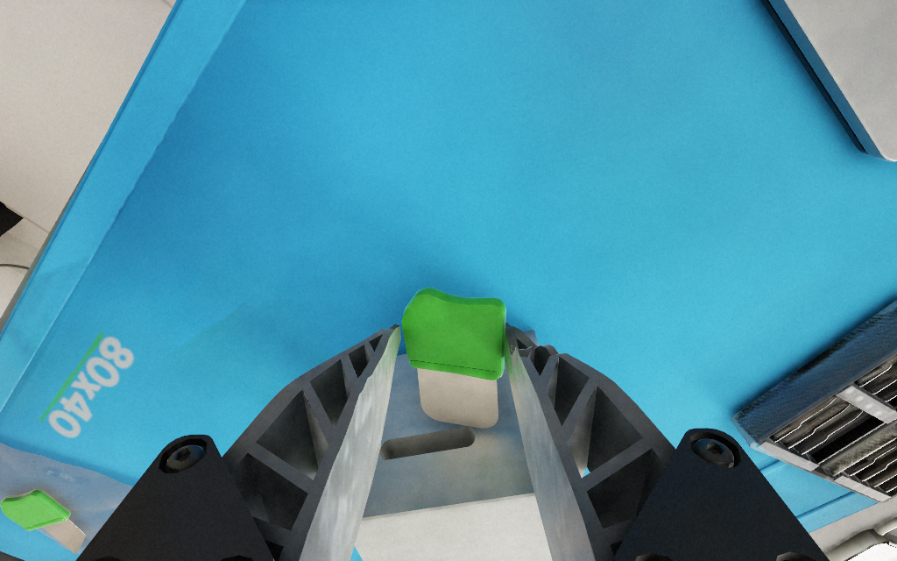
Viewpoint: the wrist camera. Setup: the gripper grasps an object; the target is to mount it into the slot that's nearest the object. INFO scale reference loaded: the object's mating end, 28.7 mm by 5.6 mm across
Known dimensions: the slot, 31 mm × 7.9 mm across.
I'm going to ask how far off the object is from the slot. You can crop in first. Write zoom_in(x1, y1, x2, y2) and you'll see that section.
zoom_in(350, 250, 610, 510)
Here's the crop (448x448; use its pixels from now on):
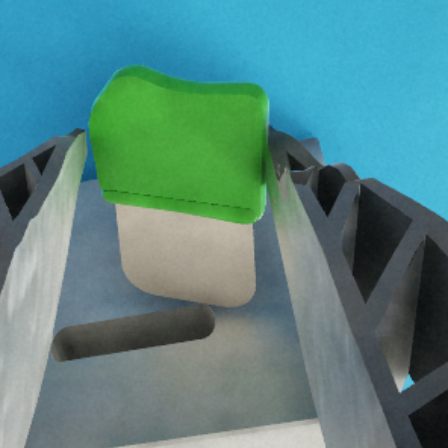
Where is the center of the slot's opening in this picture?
(132,332)
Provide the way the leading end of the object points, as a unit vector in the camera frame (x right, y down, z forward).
[0.07, 0.88, 0.47]
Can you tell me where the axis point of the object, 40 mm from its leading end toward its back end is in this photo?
(174,118)
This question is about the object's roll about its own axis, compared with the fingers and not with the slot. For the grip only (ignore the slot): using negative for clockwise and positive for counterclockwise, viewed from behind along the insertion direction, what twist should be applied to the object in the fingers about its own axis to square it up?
16°
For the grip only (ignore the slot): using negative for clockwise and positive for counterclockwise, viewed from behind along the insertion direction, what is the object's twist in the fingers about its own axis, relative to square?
-16°
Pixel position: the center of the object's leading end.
(188,300)
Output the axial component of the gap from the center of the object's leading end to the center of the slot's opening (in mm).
2.3 mm
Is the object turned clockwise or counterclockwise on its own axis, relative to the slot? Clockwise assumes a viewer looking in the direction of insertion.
clockwise
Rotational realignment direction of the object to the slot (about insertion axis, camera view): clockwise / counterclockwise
counterclockwise
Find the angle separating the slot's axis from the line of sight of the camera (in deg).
44°
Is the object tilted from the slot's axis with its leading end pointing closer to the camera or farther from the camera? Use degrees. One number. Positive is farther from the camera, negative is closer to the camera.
3
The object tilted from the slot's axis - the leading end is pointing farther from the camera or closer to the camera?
farther
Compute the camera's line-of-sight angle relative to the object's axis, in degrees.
43°
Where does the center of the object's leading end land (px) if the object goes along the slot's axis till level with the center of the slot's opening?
(191,309)
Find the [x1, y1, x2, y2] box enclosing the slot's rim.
[48, 302, 216, 363]
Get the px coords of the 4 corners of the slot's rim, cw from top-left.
(54,328), (214,302), (216,336), (48,363)
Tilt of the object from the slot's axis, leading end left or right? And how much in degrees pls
left, 9°
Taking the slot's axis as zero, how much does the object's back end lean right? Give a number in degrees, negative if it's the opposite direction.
9
